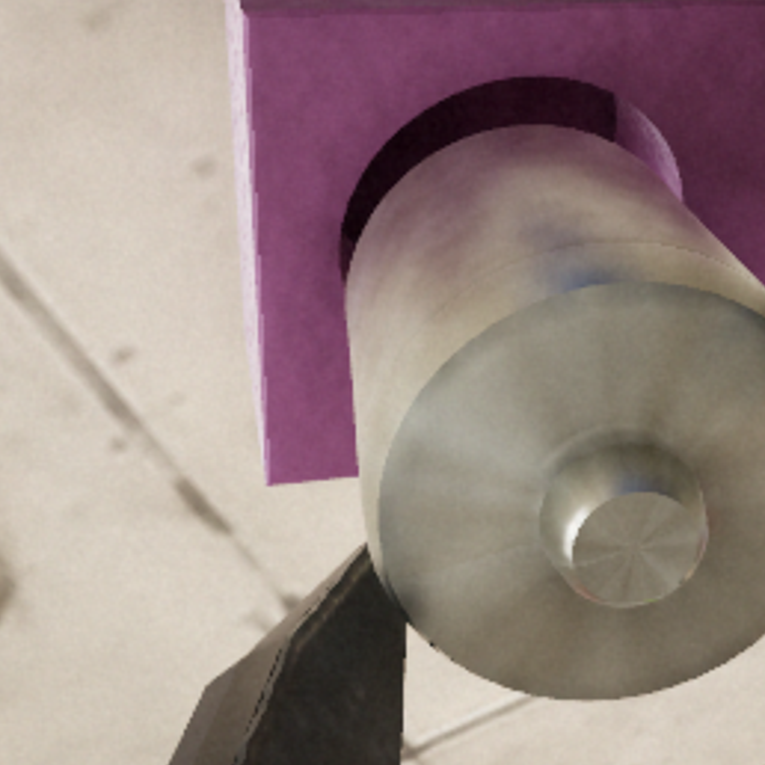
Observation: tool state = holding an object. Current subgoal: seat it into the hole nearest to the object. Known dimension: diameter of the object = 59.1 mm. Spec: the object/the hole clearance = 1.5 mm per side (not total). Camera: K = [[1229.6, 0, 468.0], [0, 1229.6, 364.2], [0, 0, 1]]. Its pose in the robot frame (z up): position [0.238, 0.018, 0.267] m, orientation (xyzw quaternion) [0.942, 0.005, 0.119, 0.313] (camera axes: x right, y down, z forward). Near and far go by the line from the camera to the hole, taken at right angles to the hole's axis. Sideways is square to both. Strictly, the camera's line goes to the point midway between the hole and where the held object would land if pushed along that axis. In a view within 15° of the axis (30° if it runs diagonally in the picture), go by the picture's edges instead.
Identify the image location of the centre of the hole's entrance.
x=514, y=242

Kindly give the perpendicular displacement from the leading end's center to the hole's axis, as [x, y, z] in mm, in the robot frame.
[2.6, 0.8, 0.0]

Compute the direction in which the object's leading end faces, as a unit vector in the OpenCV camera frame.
[-0.11, -0.40, 0.91]

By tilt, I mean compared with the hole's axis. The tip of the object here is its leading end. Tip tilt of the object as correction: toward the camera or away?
As correction, the tip should be tilted 15° toward the camera.

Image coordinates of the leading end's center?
x=525, y=302

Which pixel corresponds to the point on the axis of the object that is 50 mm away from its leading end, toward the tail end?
x=586, y=438

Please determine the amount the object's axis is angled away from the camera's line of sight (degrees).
22°

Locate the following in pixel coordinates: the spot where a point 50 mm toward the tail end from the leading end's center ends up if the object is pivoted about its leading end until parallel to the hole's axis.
x=621, y=508

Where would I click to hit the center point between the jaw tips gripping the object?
x=595, y=436

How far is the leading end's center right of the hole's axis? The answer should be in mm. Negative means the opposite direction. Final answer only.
-2.7

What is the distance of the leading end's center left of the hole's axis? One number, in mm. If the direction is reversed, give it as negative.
+2.7

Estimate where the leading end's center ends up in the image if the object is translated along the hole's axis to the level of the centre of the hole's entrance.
x=499, y=247
